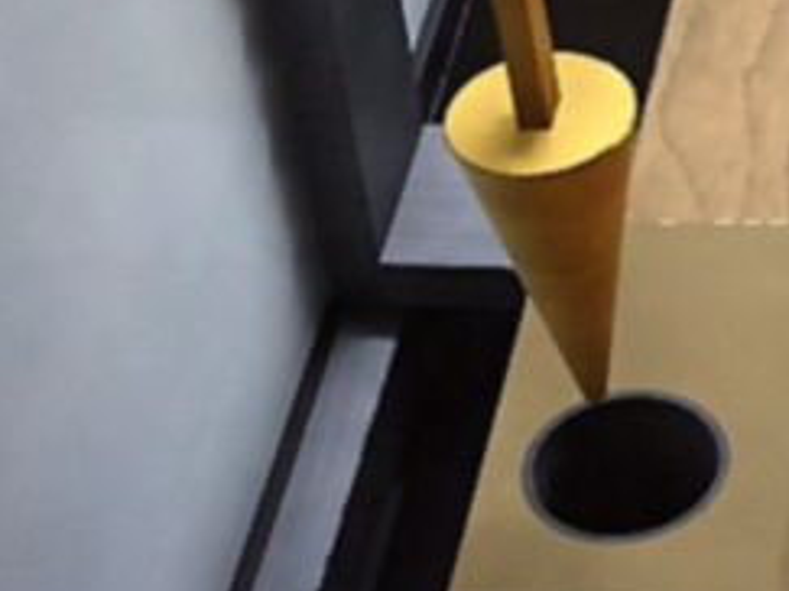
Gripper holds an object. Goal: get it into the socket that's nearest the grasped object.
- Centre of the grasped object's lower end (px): [595, 397]
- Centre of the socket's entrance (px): [625, 465]
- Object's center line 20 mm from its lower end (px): [563, 234]
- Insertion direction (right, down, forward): [0.12, 0.75, 0.65]
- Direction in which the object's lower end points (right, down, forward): [0.12, 0.77, 0.63]
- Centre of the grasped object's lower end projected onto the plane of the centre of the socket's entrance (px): [607, 455]
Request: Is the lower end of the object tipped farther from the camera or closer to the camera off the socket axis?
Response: Closer
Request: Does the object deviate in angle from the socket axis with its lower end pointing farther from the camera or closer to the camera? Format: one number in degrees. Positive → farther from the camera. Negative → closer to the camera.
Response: -2
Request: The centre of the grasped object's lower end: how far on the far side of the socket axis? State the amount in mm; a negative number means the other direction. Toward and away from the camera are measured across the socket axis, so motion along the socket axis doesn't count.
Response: 1.7
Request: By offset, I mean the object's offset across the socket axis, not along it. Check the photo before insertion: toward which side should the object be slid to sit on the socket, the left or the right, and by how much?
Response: The right, 1.5 mm
